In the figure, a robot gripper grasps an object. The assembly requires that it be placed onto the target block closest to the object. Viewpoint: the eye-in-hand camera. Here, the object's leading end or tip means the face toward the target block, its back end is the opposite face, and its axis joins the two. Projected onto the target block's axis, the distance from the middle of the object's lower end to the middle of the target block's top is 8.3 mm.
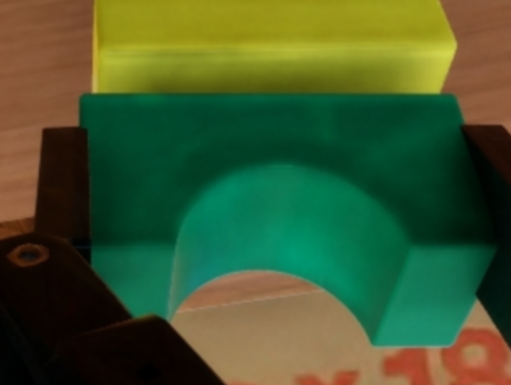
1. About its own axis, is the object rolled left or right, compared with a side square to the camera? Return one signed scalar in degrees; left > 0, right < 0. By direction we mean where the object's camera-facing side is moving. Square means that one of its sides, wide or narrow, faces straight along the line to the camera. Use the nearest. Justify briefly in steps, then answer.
Across its leading end, its midline runs from (78, 148) to (434, 148)
Square to the camera, that would run from (82, 172) to (440, 123)
So it's rolled about 13° right
Final answer: -13
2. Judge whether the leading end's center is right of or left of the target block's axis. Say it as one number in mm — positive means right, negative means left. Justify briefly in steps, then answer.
Leading end at (257, 148), target block at (269, 107)
Gap along the axis ≈ 8.3 mm
Pushed straight on, it lands at (250, 112)
Its miss has a component of 19.3 px left
Scale that way ≈ 5.76 px/mm
Offset = 19.3 / 5.76 = 3.4 mm
Final answer: -3.4
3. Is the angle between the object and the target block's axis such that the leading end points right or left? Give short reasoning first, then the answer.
Leading end at (257, 148)
20 mm back along its center line: (272, 247)
If it were straight, that would be at (276, 247)
The difference has a component of 4.1 px left
At about 6.42 px/mm, that's 4.1 / 6.42 = 0.6 mm
Its back end leans asin(0.6 / 20) = 2° that way, so its leading end points right
Final answer: right
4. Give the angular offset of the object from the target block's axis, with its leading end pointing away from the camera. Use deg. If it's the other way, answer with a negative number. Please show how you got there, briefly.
If it were straight, the object would be seen about 51° from end-on
It's seen about 51° from end-on
Its back end leans 51 - 51 = 0°
Final answer: 0
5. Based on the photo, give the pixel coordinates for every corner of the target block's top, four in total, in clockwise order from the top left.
(96, 50), (462, 44), (419, 156), (93, 164)
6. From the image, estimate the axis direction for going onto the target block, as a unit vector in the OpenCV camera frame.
[-0.05, -0.73, 0.69]
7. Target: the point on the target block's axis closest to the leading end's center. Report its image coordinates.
(276, 143)
